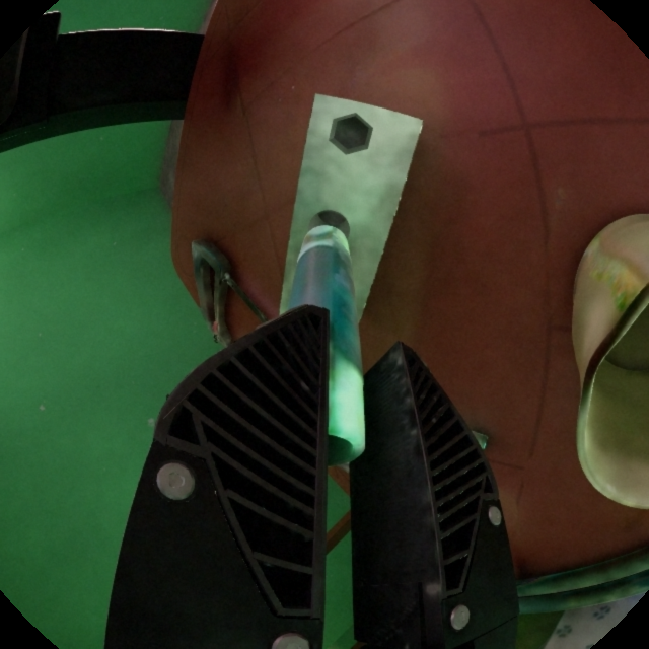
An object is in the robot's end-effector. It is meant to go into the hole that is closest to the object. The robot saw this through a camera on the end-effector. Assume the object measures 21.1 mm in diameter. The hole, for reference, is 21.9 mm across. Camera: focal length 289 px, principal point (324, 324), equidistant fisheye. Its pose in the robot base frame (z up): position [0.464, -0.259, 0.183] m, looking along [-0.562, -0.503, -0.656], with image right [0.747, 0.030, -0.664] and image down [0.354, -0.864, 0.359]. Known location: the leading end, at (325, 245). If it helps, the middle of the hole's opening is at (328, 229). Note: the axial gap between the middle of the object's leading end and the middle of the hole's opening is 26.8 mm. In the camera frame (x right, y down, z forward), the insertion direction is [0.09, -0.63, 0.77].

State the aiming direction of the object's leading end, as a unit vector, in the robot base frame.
[-0.64, 0.18, -0.75]
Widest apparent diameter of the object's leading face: 45 px
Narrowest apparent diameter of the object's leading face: 40 px
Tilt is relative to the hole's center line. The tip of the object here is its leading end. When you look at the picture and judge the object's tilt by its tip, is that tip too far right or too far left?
The tip is too far left.
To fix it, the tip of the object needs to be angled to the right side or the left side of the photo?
It needs to be angled to the right side.
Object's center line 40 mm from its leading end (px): (322, 297)
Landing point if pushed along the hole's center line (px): (329, 225)
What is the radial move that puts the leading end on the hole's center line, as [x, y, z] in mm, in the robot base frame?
[-0.6, -2.3, 0.0]
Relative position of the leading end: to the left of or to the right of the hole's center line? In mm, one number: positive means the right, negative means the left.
0.0
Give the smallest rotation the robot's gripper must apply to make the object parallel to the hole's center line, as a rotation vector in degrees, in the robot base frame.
[-1, -4, 0]
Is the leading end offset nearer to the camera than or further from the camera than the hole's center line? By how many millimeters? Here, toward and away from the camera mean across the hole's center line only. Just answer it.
Nearer, 2.4 mm
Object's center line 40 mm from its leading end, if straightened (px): (314, 294)
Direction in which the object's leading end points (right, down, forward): [0.02, -0.65, 0.76]
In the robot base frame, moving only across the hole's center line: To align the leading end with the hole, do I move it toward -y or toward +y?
-y
